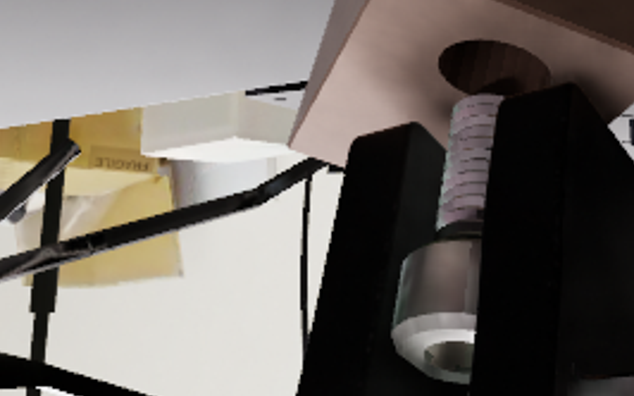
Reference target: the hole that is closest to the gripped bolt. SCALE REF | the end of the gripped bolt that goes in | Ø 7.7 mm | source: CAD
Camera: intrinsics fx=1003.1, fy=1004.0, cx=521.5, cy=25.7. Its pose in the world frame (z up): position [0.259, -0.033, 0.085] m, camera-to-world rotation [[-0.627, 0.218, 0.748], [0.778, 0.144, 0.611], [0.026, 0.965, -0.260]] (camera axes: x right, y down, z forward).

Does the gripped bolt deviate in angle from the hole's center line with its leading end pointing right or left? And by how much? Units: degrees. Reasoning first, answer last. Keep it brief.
Leading end at [490, 117]
20 mm back along its center line: [469, 304]
If it were straight, that would be at [450, 311]
The difference has a component of 16.2 px right
At about 11.37 px/mm, that's 16.2 / 11.37 = 1.4 mm
Its back end leans asin(1.4 / 20) = 4° that way, so its leading end points left
So: 4° left
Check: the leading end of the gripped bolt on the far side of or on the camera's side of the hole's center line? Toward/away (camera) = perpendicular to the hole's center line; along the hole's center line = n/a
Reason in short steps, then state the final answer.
Leading end at [490, 117], hole at [494, 73]
Gap along the axis ≈ 1.0 mm
Pushed straight in, it lands at [492, 108]
Its miss has a component of 35.6 px away from the camera
Scale that way ≈ 5.22 px/mm
Offset = 35.6 / 5.22 = 6.8 mm
So: far side
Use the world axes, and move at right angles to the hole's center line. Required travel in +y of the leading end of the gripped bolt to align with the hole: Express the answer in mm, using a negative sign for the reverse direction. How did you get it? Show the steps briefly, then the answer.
Move right ≈ -0.5 mm, along [-0.56, 0.80, 0.22]
Move away from the camera ≈ -6.8 mm, along [0.82, 0.48, 0.32]
y: -0.5 × 0.8 + -6.8 × 0.48 = -3.7 mm
So: -3.7
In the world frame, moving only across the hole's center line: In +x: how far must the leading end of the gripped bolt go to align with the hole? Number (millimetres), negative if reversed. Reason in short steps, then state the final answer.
Move right ≈ -0.5 mm, along [-0.56, 0.80, 0.22]
Move away from the camera ≈ -6.8 mm, along [0.82, 0.48, 0.32]
x: -0.5 × -0.56 + -6.8 × 0.82 = -5.3 mm
So: -5.3
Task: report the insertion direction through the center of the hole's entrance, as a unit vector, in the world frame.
[0.15, 0.35, -0.92]
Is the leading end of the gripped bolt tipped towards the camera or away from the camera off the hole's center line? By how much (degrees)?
7° away
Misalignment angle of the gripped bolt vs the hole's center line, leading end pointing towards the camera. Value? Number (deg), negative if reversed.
-7
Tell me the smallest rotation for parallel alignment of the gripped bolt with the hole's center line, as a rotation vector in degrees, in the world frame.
[0, 7, 3]
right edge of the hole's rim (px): [551, 84]
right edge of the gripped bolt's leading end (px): [528, 123]
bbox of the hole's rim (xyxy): [437, 39, 552, 103]
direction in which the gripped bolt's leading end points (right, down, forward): [0.07, -0.75, 0.66]
